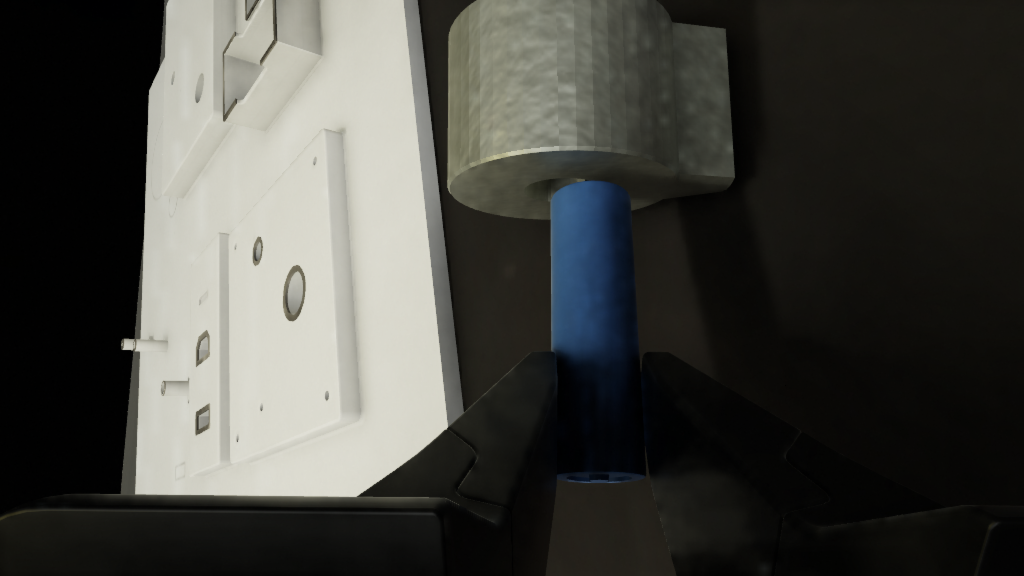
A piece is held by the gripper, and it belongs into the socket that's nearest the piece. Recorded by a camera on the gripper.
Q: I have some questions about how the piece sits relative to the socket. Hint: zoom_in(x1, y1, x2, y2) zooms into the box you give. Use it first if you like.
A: zoom_in(280, 60, 730, 510)
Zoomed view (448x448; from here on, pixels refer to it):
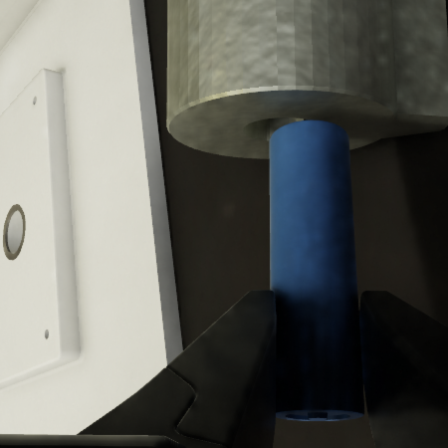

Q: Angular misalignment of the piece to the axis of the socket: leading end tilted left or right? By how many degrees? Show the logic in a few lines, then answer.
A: Leading end at (308, 135)
50 mm back along its center line: (318, 415)
If it were straight, that would be at (316, 415)
The difference has a component of 0.1 px right
At about 6.13 px/mm, that's 0.1 / 6.13 = 0.0 mm
Its back end leans asin(0.0 / 50) = 0° that way
Answer: 0°

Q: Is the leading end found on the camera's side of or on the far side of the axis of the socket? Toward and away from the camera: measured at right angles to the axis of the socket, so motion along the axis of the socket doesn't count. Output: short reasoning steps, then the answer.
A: Leading end at (308, 135), socket at (281, 130)
Gap along the axis ≈ 3.5 mm
Pushed straight in, it lands at (308, 117)
Its miss has a component of 11.9 px towards the camera
Scale that way ≈ 1.61 px/mm
Offset = 11.9 / 1.61 = 7.4 mm
Answer: Camera's side

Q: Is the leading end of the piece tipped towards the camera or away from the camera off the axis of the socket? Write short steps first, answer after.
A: If it were straight, the piece would be seen about 73° from end-on
It's seen about 60° from end-on
Its back end leans 73 - 60 = 13° towards the camera, so its leading end points away from the camera
Answer: Away

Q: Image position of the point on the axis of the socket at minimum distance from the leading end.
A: (281, 147)

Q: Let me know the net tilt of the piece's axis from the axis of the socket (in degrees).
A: 13°
